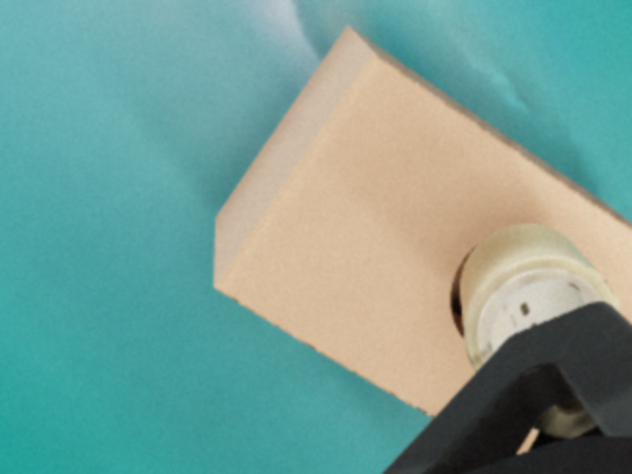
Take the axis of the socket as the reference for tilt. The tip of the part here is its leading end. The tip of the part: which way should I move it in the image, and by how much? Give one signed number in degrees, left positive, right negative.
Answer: 6°

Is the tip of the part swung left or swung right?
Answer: It's swung right.

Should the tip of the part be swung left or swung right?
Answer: It should be swung left.

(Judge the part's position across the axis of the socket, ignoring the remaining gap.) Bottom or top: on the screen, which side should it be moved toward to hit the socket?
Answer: bottom

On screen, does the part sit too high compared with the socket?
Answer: Yes

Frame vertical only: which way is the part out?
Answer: Toward the top

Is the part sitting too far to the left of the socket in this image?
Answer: Yes

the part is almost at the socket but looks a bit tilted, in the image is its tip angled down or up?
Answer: its tip is angled up.
